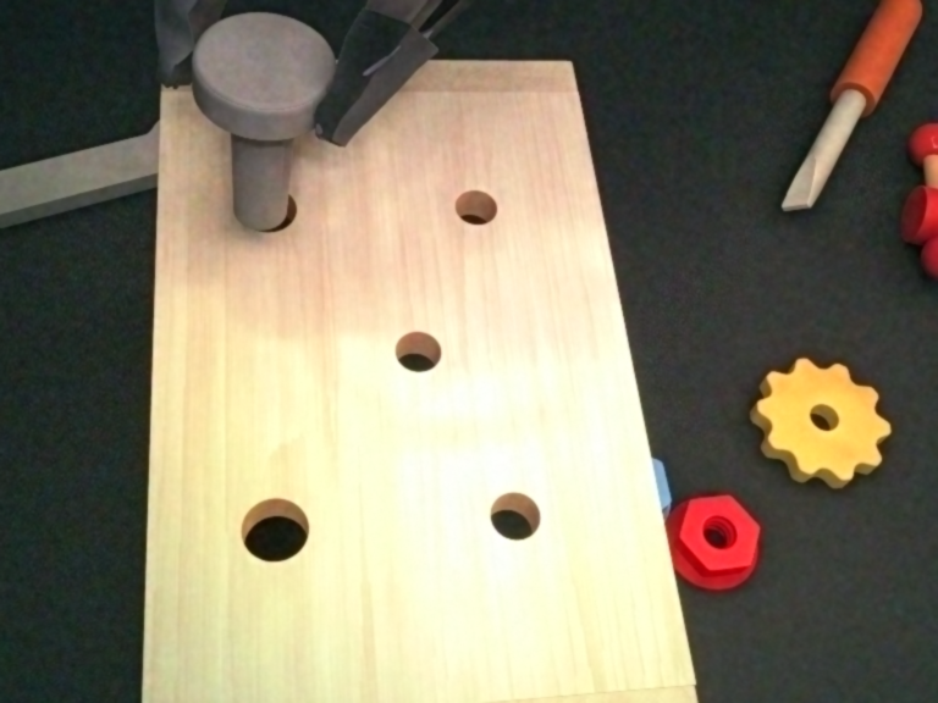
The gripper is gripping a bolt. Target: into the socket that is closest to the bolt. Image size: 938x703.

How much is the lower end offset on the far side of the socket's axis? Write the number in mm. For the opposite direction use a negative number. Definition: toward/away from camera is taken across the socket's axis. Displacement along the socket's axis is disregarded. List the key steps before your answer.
Lower end at [260, 210], socket at [268, 209]
Gap along the axis ≈ 4.4 mm
Pushed straight in, it lands at [260, 220]
Its miss has a component of 10.5 px nearer to the camera
Scale that way ≈ 2.93 px/mm
Offset = 10.5 / 2.93 = 3.6 mm
Final answer: -3.6
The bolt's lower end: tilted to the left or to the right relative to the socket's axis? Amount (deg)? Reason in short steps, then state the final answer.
Lower end at [260, 210]
50 mm back along its center line: [265, 73]
If it were straight, that would be at [251, 84]
The difference has a component of 14.2 px to the right
At about 4.29 px/mm, that's 14.2 / 4.29 = 3.3 mm
Its back end leans asin(3.3 / 50) = 4° that way, so its lower end points to the left
Final answer: 4° left
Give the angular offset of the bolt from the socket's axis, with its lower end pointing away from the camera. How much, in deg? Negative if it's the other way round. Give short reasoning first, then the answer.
If it were straight, the bolt would be seen about 36° from end-on
It's seen about 40° from end-on
Its back end leans 40 - 36 = 4° further from the camera, so its lower end points nearer to the camera
Final answer: -4
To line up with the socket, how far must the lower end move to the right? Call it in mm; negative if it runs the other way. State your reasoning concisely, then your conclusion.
Lower end at [260, 210], socket at [268, 209]
Gap along the axis ≈ 4.4 mm
Pushed straight in, it lands at [260, 220]
Its miss has a component of 8.2 px to the left
Scale that way ≈ 3.65 px/mm
Offset = 8.2 / 3.65 = 2.2 mm
Final answer: 2.2
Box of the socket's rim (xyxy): [240, 186, 296, 232]
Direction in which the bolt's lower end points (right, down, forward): [-0.17, 0.55, 0.82]
